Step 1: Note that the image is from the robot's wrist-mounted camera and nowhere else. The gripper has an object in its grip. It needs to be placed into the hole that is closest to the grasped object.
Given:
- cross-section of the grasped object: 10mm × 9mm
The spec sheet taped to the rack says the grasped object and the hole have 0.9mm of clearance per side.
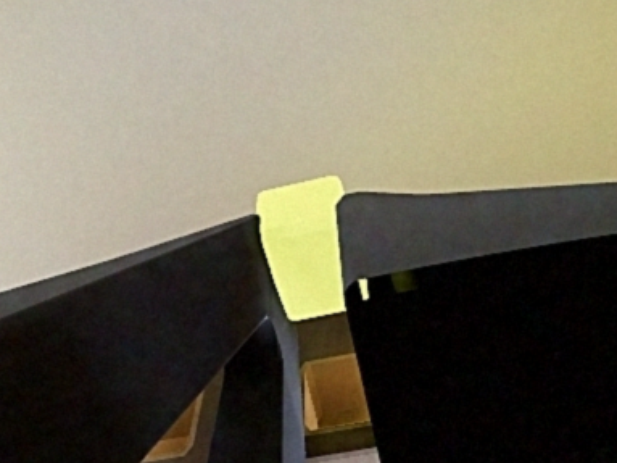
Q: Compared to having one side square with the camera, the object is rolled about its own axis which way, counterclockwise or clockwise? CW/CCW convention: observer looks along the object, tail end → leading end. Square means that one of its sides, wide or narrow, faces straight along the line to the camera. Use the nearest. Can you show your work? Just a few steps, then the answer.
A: Across its leading end, its midline runs from (288, 299) to (367, 282)
Square to the camera, that would run from (288, 305) to (366, 276)
So it's rolled about 13° clockwise
=> Clockwise
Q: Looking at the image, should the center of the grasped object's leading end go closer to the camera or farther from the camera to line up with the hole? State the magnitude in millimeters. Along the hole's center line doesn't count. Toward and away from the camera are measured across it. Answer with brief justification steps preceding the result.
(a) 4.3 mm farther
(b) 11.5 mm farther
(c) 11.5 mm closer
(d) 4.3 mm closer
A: Leading end at (327, 290), hole at (351, 388)
Gap along the axis ≈ 11.4 mm
Pushed straight in, it lands at (344, 364)
Its miss has a component of 24.6 px farther from the camera
Scale that way ≈ 5.75 px/mm
Offset = 24.6 / 5.75 = 4.3 mm
=> d
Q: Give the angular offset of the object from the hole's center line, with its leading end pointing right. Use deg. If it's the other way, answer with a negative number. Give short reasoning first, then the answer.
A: Leading end at (327, 290)
10 mm back along its center line: (305, 229)
If it were straight, that would be at (311, 219)
The difference has a component of 7.4 px left
At about 8.71 px/mm, that's 7.4 / 8.71 = 0.8 mm
Its tail end leans asin(0.8 / 10) = 5° that way, so its leading end points right
=> +5
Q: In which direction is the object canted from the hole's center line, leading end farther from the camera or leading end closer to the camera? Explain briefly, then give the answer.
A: Leading end at (327, 290)
10 mm back along its center line: (305, 229)
If it were straight, that would be at (311, 219)
The difference has a component of 6.8 px closer to the camera
At about 4.32 px/mm, that's 6.8 / 4.32 = 1.6 mm
Its tail end leans asin(1.6 / 10) = 9° that way, so its leading end points farther from the camera
=> Farther
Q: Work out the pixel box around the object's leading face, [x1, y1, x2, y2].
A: [287, 256, 371, 327]
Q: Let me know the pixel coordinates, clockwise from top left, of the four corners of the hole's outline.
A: (304, 365), (394, 350), (405, 414), (304, 431)
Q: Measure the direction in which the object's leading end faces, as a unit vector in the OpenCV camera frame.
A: [0.26, 0.83, 0.50]
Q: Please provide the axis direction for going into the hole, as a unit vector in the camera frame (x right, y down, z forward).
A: [0.20, 0.92, 0.35]
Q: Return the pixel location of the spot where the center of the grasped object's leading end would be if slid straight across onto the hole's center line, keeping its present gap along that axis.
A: (334, 311)
